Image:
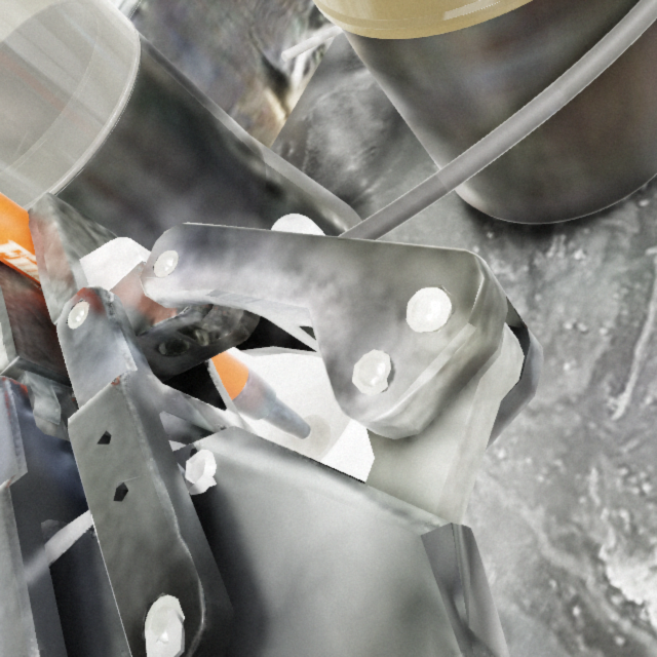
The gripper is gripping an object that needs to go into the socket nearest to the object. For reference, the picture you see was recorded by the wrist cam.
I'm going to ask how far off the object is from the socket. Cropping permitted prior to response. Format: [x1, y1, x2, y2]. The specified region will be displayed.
[230, 340, 380, 490]
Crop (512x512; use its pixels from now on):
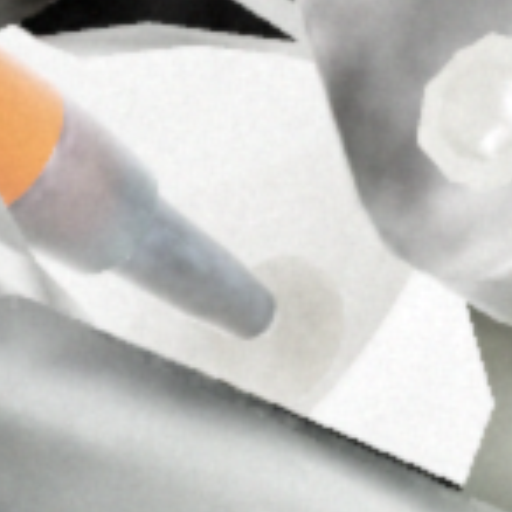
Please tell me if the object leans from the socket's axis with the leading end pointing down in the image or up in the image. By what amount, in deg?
4 deg down
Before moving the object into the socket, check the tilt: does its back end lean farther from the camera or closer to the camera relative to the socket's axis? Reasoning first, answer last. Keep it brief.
If it were straight, the object would be seen about 35° from end-on
It's seen about 47° from end-on
Its back end leans 47 - 35 = 12° farther from the camera, so its leading end points closer to the camera
So: farther
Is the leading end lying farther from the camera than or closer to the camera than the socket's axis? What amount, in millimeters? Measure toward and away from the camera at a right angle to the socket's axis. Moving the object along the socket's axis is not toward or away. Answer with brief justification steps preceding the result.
Leading end at (269, 324), socket at (276, 330)
Gap along the axis ≈ 1.2 mm
Pushed straight in, it lands at (275, 327)
Its miss has a component of 2.1 px farther from the camera
Scale that way ≈ 8.82 px/mm
Offset = 2.1 / 8.82 = 0.2 mm
So: 0.2 mm farther
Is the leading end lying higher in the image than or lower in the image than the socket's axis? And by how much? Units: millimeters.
0.2 mm higher
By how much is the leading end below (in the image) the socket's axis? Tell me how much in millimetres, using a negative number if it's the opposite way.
-0.2
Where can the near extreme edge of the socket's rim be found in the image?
(334, 360)
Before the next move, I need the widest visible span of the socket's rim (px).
157
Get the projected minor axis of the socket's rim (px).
126
